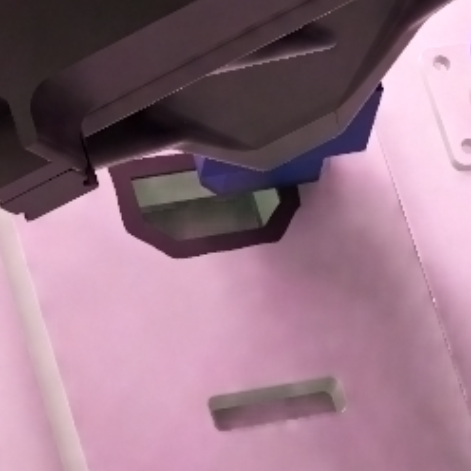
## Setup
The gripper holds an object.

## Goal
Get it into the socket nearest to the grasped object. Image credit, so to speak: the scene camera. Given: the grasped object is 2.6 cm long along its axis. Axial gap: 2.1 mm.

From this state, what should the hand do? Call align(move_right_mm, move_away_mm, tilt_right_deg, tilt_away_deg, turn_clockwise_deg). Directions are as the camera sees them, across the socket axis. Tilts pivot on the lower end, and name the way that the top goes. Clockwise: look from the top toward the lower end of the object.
align(-3.8, -7.0, 5, 4, 0)
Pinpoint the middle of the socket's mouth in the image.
(209, 200)
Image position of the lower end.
(261, 161)
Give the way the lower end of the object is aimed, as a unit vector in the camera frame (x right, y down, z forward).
[-0.16, 0.46, 0.87]
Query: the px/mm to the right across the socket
8.1
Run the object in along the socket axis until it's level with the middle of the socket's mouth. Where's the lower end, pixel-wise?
(258, 169)
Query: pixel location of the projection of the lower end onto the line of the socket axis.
(213, 192)
